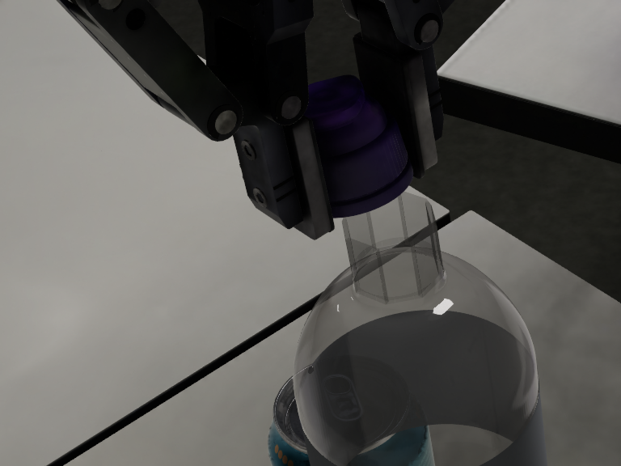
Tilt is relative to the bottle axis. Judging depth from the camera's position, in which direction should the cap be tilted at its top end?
Toward the camera's position
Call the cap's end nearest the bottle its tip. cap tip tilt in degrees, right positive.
6
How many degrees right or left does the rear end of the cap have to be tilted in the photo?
6° right.
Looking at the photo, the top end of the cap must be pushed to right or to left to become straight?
right
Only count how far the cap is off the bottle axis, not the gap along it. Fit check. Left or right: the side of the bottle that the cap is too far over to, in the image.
Left
